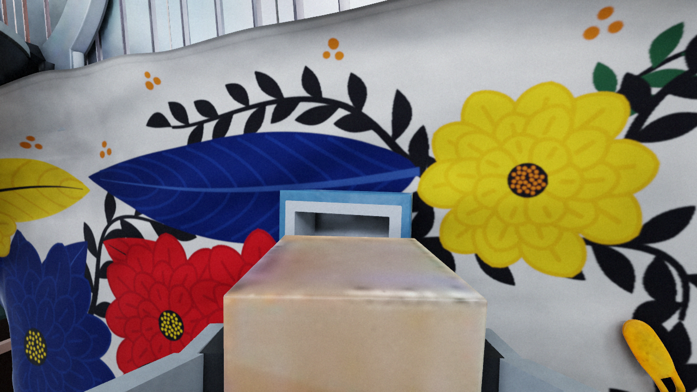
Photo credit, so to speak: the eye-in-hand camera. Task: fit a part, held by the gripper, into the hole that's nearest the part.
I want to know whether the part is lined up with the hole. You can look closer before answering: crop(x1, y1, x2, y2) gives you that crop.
crop(200, 102, 490, 392)
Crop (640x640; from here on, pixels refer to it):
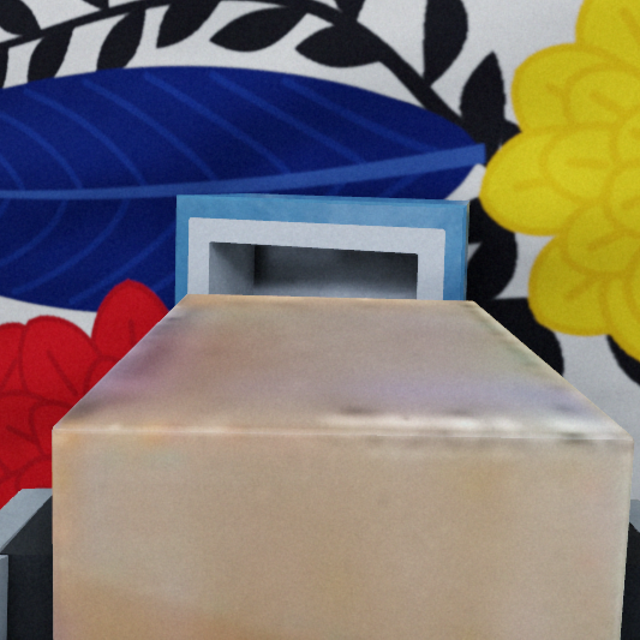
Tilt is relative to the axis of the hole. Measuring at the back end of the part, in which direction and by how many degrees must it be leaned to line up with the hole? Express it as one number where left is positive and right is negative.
+16°
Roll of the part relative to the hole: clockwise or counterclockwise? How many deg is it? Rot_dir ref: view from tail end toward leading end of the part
0°
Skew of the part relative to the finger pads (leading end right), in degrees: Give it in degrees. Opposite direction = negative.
0
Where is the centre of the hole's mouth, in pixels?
(305, 355)
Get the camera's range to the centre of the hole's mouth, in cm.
15.8 cm
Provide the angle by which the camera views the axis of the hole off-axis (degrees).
24°
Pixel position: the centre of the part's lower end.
(326, 436)
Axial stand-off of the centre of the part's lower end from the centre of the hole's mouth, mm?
35.1 mm
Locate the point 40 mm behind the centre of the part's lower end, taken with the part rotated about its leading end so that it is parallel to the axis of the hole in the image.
(250, 562)
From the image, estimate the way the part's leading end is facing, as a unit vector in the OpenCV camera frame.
[-0.02, -0.07, 1.00]
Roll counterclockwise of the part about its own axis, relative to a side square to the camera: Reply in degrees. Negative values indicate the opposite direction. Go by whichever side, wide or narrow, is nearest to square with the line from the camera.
-4
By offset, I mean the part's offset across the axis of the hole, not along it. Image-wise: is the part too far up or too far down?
Too far down
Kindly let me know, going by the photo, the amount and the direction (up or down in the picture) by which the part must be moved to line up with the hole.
Up, 5.5 mm
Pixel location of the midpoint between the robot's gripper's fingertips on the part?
(331, 536)
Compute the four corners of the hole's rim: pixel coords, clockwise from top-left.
(209, 241), (418, 253), (410, 479), (205, 445)
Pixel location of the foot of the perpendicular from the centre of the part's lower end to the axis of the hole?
(256, 402)
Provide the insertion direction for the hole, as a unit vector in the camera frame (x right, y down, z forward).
[0.26, -0.03, 0.96]
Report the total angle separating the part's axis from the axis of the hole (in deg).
17°
